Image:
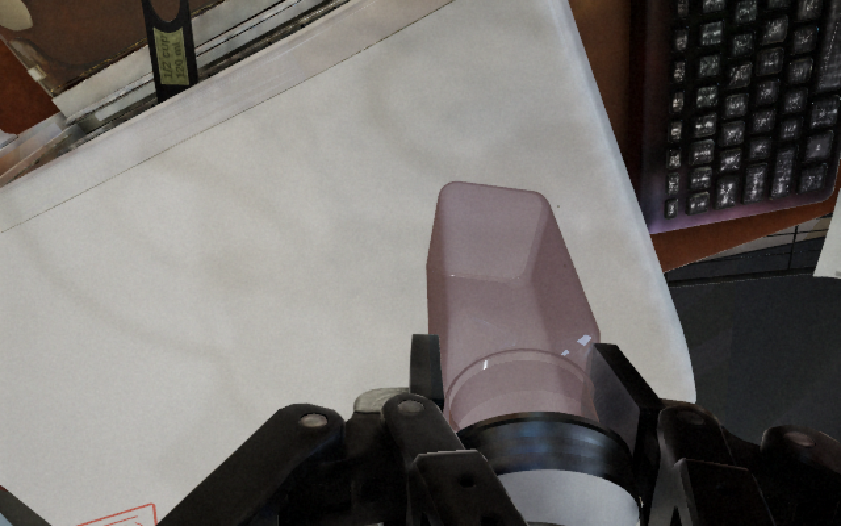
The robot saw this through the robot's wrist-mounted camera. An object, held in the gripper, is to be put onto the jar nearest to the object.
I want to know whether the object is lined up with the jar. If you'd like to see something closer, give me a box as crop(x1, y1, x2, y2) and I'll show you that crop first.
crop(350, 216, 660, 526)
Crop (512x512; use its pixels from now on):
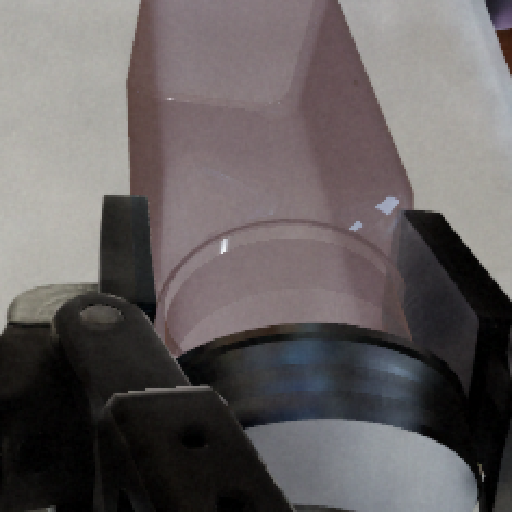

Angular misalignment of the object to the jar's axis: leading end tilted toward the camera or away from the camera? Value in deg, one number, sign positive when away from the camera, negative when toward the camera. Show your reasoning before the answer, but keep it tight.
If it were straight, the object would be seen about 51° from end-on
It's seen about 60° from end-on
Its back end leans 60 - 51 = 9° away from the camera, so its leading end points toward the camera
Final answer: -9

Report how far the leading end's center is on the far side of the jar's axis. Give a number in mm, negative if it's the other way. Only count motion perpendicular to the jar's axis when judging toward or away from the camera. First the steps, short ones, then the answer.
Leading end at (297, 418), jar at (293, 381)
Gap along the axis ≈ 13.2 mm
Pushed straight on, it lands at (287, 344)
Its miss has a component of 37.0 px toward the camera
Scale that way ≈ 4.76 px/mm
Offset = 37.0 / 4.76 = 7.8 mm
Final answer: -7.8

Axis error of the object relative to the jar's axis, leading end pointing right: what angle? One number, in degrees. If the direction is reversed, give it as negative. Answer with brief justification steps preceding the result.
Leading end at (297, 418)
10 mm back along its center line: (305, 489)
If it were straight, that would be at (307, 482)
The difference has a component of 2.7 px left
At about 7.96 px/mm, that's 2.7 / 7.96 = 0.3 mm
Its back end leans asin(0.3 / 10) = 2° that way, so its leading end points right
Final answer: 2
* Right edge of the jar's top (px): (421, 367)
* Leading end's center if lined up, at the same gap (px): (304, 455)
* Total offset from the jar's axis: 7.8 mm
